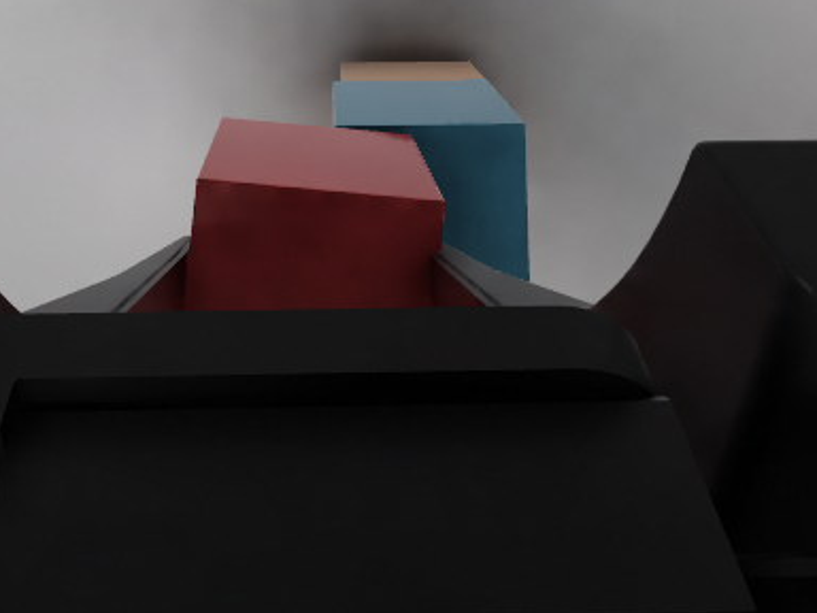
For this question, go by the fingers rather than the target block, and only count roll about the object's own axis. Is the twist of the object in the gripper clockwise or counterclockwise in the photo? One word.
clockwise
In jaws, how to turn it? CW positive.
-5.7°
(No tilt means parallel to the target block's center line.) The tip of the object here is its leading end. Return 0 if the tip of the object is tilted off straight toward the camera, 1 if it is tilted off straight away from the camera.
1
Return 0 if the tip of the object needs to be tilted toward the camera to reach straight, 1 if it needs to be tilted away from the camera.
0
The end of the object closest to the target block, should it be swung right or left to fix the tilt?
It should be swung right.
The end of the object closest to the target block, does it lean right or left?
It leans left.
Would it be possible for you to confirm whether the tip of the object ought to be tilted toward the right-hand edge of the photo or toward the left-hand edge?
It ought to be tilted toward the right-hand edge.
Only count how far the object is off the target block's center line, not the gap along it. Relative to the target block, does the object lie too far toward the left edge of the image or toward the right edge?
It lies too far toward the left edge.
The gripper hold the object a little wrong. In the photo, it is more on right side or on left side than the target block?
Left side
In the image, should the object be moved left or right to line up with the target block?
Right
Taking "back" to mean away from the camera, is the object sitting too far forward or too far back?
too far forward
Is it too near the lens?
Yes
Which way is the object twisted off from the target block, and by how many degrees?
Clockwise, 6.2°
